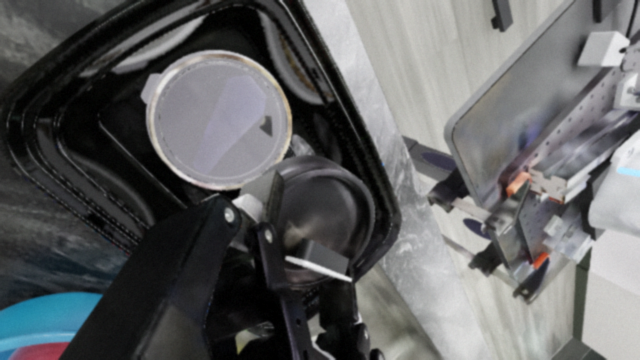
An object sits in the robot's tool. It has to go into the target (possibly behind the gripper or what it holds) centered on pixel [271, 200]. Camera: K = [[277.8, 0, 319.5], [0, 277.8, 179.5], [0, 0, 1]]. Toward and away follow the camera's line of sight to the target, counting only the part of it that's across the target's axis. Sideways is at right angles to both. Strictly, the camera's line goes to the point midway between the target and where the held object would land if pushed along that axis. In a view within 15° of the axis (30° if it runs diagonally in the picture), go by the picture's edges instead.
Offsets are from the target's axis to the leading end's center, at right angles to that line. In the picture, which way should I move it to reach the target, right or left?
left
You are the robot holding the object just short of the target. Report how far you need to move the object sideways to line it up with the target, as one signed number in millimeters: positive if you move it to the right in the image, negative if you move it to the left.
-10.7 mm
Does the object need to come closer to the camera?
Yes.
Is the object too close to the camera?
No.
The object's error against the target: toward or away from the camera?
Away
